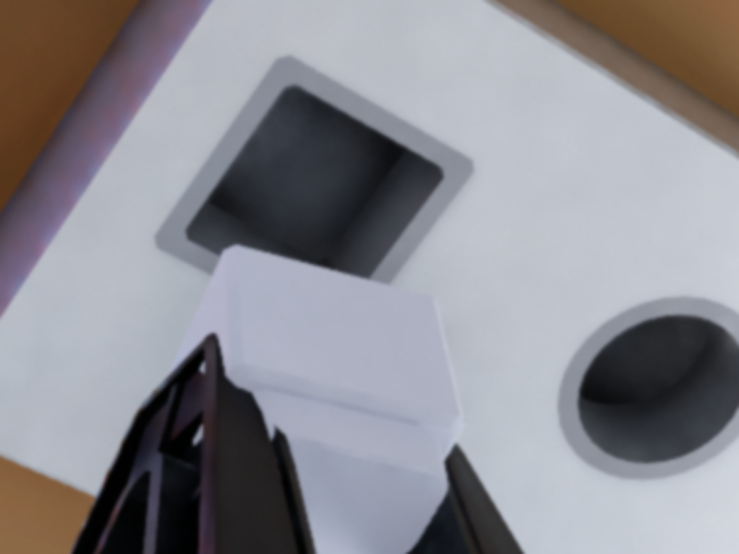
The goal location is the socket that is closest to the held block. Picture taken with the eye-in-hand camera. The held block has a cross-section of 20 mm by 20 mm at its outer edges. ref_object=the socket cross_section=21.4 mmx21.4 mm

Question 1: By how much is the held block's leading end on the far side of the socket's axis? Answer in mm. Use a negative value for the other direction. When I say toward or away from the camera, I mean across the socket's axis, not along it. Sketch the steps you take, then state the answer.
Leading end at (294, 353), socket at (315, 203)
Gap along the axis ≈ 32.2 mm
Pushed straight in, it lands at (253, 188)
Its miss has a component of 31.4 px closer to the camera
Scale that way ≈ 8.07 px/mm
Offset = 31.4 / 8.07 = 3.9 mm
Answer: -3.9
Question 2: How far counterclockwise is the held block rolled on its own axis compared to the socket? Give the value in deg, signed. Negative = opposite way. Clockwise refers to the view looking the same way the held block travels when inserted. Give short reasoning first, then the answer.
Across its leading end, its midline runs from (188, 326) to (396, 378)
Matched to the socket, that would run from (200, 307) to (383, 395)
So it's rolled about 13° counterclockwise
Answer: +13
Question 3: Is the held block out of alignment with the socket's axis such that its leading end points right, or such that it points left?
Right
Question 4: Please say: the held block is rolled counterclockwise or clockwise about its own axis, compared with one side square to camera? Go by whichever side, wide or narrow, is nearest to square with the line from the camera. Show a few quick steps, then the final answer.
Across its leading end, its midline runs from (188, 326) to (396, 378)
Square to the camera, that would run from (182, 365) to (405, 340)
So it's rolled about 26° clockwise
Answer: Clockwise
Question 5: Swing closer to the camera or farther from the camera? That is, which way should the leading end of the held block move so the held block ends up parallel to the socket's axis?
Farther
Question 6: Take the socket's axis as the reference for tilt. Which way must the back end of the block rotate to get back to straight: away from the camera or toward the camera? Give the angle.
Toward the camera, 7°
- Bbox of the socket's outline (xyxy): [180, 80, 448, 317]
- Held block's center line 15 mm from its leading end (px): (307, 476)
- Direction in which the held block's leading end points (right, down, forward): [-0.08, -0.52, 0.85]
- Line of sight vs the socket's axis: 29 deg
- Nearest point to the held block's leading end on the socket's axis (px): (368, 368)
